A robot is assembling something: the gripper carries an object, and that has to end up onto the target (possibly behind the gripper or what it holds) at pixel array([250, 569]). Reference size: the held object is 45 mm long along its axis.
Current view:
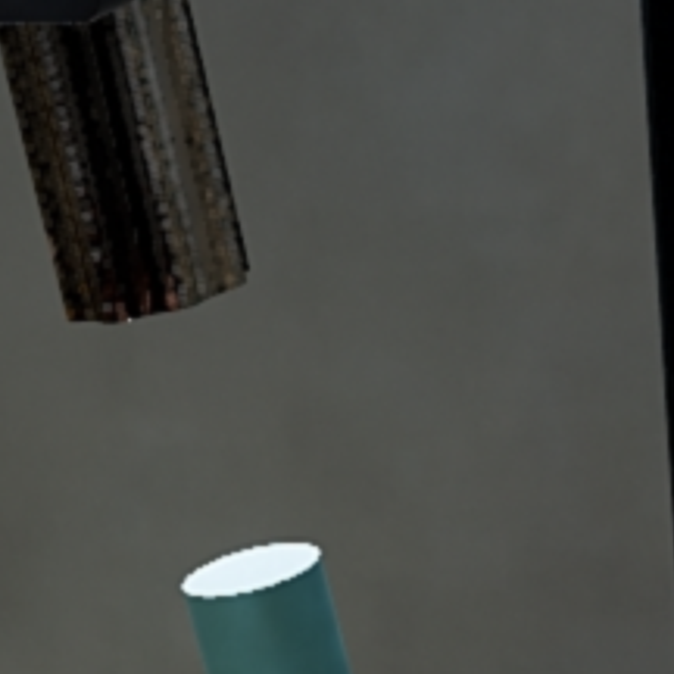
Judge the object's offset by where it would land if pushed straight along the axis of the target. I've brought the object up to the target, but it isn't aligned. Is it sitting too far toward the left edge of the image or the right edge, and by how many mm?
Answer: The left edge, 1.5 mm

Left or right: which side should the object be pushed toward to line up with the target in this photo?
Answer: right

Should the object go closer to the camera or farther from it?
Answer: Farther

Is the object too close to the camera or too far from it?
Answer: Too close
